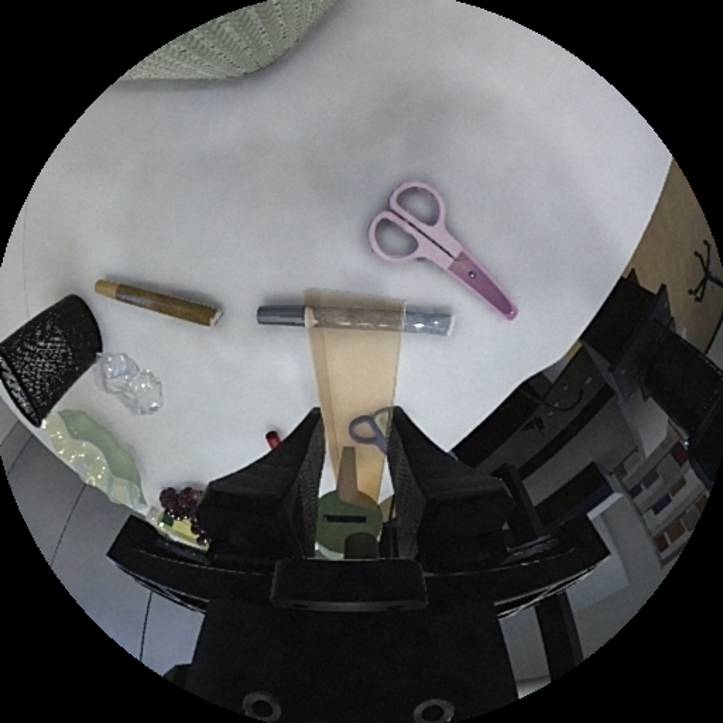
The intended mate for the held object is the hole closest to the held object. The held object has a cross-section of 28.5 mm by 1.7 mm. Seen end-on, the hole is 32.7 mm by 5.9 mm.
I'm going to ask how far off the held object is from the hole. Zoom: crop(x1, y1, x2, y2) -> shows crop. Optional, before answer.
crop(260, 410, 410, 560)
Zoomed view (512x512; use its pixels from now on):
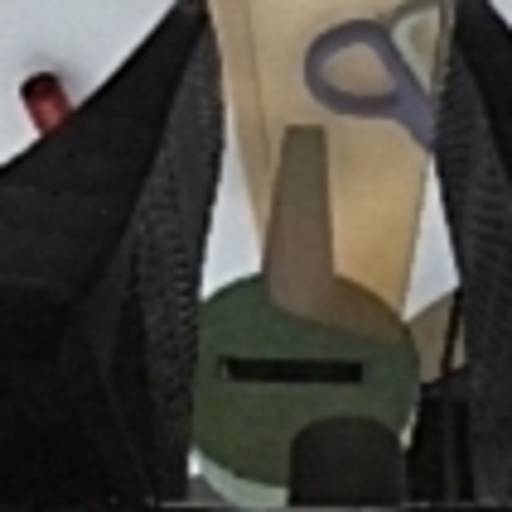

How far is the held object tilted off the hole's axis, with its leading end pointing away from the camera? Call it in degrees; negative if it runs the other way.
7

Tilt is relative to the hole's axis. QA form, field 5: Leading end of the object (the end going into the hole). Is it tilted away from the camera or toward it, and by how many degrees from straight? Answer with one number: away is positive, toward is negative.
7°

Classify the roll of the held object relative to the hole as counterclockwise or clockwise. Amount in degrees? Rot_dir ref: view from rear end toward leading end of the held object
18° clockwise

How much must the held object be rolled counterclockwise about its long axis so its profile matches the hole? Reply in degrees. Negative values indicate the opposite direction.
18

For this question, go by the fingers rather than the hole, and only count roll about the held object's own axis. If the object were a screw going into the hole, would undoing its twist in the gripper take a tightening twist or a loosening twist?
It would take a loosening twist of 19 degrees.

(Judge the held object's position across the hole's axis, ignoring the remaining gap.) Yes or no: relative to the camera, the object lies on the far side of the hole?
Yes

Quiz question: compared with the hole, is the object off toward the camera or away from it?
Away from it

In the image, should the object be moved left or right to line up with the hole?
Left
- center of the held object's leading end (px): (335, 322)
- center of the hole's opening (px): (292, 371)
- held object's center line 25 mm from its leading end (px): (333, 284)
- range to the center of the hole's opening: 21.6 cm
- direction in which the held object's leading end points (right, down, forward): [0.00, 0.76, 0.64]

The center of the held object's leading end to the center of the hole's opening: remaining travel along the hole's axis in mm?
Unclear from this far: roughly 4 to 27 mm. A closer look would settle it.
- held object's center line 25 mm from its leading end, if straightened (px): (335, 270)
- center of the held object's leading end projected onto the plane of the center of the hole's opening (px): (335, 356)
